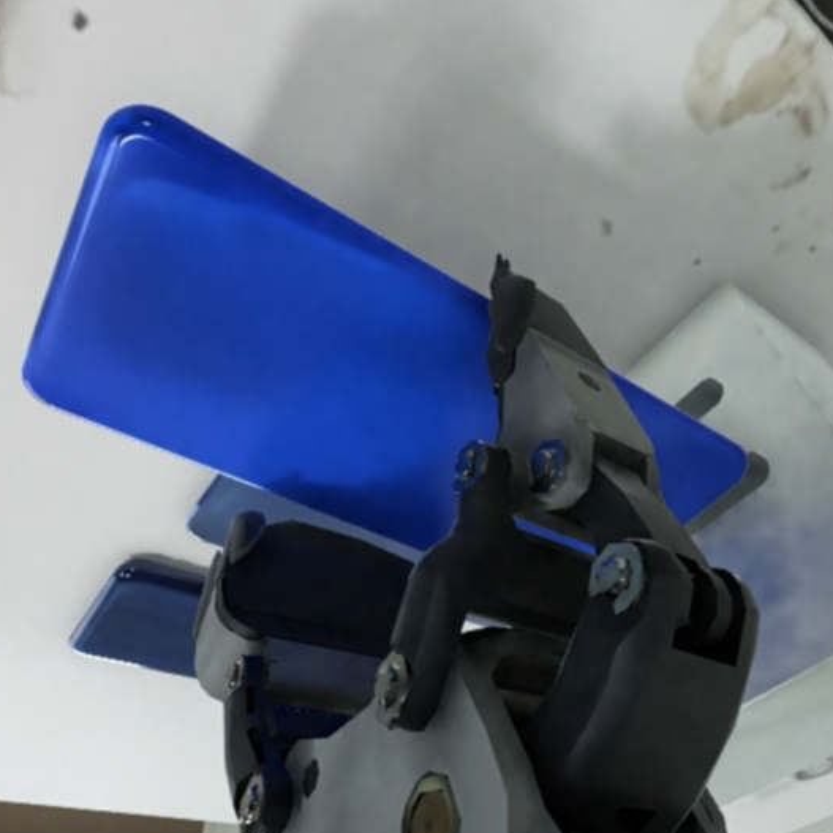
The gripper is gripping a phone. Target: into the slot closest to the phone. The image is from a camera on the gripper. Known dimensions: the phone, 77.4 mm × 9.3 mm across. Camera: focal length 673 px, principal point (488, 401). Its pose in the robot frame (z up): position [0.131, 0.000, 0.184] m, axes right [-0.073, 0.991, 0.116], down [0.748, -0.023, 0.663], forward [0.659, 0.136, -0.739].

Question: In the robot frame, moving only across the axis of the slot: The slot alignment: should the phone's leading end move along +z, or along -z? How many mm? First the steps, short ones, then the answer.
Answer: Move down in the image ≈ -0.3 mm, along [0.66, -0.43, 0.62]
Move farther from the camera ≈ 3.8 mm, along [0.52, -0.34, -0.78]
z: -0.3 × 0.62 + 3.8 × -0.78 = -3.2 mm
=> 3.2 mm -z
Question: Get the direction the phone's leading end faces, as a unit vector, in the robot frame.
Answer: [0.51, 0.86, 0.09]
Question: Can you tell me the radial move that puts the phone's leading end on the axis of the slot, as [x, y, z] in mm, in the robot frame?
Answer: [1.8, -1.2, -3.2]
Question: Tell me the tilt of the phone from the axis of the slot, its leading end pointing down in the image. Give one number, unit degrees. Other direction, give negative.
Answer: 1
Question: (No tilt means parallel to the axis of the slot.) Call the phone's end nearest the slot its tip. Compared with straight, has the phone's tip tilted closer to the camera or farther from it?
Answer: Closer to the camera.
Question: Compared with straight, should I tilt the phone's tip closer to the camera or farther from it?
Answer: Farther from the camera.
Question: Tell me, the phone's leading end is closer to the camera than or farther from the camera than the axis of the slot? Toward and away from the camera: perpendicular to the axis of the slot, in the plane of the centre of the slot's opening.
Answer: closer
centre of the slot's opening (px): (659, 538)
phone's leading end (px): (660, 540)
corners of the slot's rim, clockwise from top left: (568, 589), (756, 443), (775, 475), (575, 621)
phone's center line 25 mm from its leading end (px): (595, 509)
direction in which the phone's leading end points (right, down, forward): [0.82, 0.42, 0.39]
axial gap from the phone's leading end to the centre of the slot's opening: 3.5 mm
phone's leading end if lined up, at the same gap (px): (651, 535)
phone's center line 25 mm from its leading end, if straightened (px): (599, 513)
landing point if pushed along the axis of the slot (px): (668, 543)
